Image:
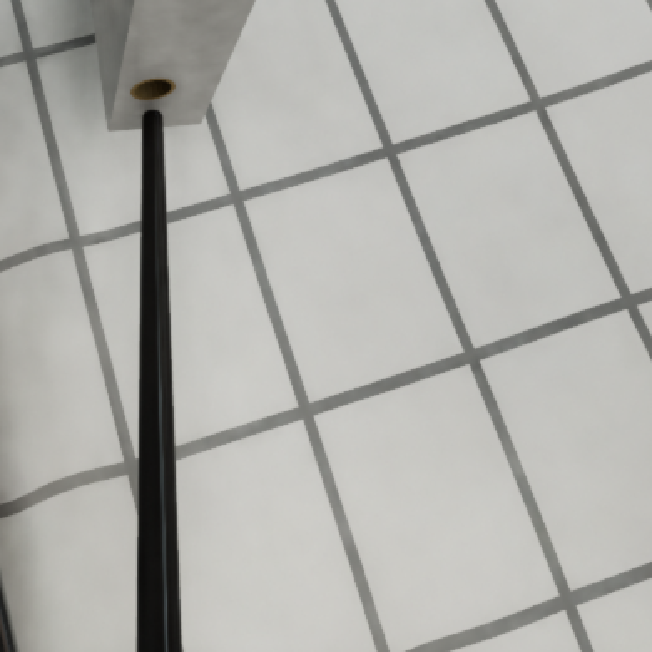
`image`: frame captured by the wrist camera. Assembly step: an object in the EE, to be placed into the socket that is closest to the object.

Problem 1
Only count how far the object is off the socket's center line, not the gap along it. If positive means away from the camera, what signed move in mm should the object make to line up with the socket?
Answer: -9 mm
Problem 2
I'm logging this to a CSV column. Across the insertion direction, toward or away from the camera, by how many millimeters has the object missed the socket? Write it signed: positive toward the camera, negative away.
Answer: -9
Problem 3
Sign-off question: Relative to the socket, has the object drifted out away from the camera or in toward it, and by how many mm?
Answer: Out away from the camera, 9 mm
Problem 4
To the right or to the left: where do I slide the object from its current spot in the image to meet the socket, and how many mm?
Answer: To the right, 1 mm
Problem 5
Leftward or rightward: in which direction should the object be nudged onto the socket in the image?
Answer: Rightward
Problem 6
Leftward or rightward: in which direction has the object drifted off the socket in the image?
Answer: Leftward
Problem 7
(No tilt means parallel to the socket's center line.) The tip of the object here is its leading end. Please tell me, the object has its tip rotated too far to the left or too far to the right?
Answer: Too far to the right.
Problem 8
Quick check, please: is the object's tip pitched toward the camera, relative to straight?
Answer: No
